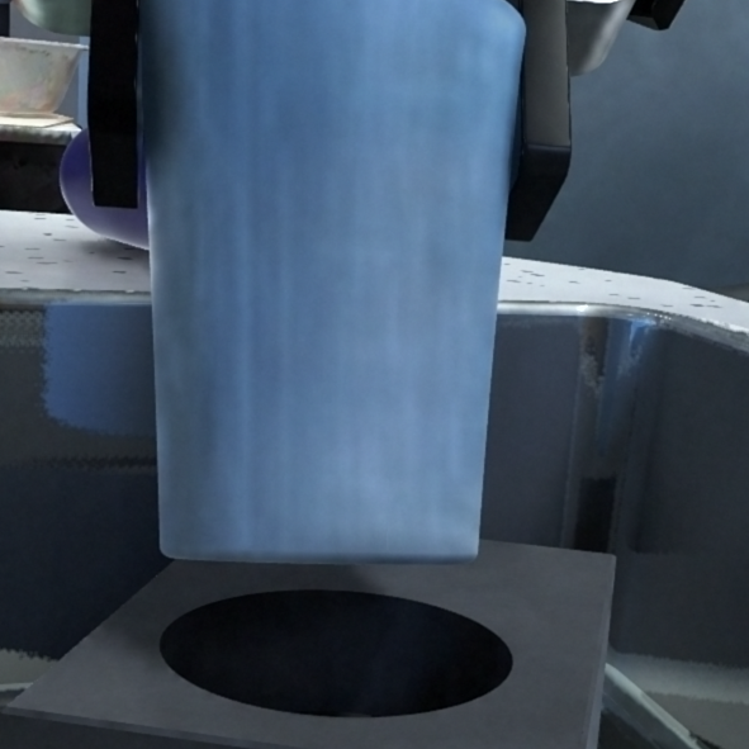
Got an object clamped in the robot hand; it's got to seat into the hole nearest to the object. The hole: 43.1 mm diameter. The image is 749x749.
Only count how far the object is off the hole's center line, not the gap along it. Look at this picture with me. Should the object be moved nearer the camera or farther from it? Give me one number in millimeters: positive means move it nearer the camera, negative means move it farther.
+3 mm
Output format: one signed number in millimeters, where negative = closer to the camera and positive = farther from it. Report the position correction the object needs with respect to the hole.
-3
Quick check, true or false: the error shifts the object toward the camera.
False
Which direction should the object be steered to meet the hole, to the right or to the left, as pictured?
It should be steered to the right.
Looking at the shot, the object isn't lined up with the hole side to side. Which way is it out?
Left
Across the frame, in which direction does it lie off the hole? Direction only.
left
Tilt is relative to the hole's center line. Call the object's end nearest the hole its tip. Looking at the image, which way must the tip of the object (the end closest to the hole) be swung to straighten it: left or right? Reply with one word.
left
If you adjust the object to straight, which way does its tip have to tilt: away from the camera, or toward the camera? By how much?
Away from the camera, 16 degrees
